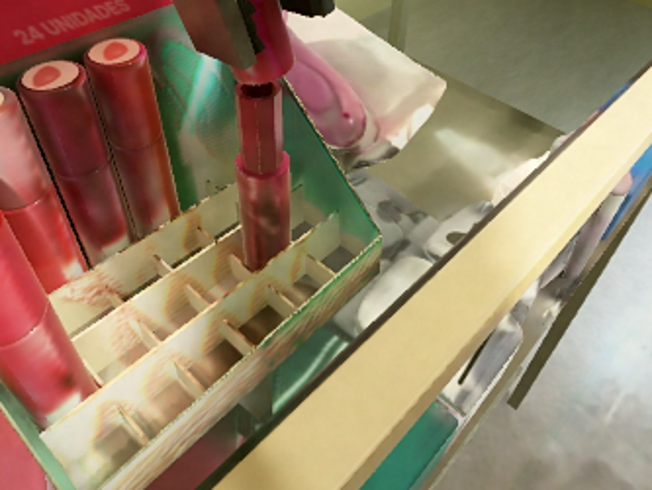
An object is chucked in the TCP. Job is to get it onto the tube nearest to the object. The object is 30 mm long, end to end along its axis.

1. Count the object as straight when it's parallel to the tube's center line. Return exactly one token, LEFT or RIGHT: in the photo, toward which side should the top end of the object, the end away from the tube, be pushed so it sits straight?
RIGHT
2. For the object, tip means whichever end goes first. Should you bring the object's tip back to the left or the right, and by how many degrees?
The left, 14°
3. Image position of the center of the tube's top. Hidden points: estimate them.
[257, 87]
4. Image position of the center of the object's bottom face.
[264, 67]
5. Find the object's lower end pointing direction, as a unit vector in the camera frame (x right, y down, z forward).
[0.21, 0.75, 0.63]
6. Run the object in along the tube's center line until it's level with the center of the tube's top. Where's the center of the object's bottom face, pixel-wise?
[266, 89]
